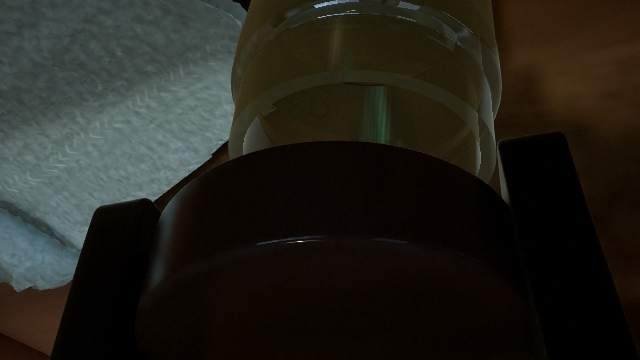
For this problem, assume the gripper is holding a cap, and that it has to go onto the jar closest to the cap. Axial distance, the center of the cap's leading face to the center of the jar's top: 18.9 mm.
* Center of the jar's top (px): (359, 165)
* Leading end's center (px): (336, 265)
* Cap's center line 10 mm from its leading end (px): (336, 340)
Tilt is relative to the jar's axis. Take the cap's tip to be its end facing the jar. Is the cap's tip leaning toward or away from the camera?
It's leaning away from the camera.
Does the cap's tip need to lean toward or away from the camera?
It needs to lean toward the camera.
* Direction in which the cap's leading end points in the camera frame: [0.02, -0.75, 0.66]
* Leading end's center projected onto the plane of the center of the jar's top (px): (347, 144)
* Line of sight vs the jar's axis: 53°
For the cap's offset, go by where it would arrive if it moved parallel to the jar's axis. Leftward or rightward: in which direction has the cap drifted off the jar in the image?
Leftward
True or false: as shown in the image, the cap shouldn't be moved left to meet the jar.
True
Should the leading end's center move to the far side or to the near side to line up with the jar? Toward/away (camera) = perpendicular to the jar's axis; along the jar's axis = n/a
Far side
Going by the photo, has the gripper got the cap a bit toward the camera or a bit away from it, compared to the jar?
A bit toward the camera, 4.7 mm.
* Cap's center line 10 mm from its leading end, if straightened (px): (329, 343)
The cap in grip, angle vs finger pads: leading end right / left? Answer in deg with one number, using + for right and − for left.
-1
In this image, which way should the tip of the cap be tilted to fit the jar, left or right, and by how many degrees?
Right, 4 degrees
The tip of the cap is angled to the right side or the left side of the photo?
It is angled to the left side.
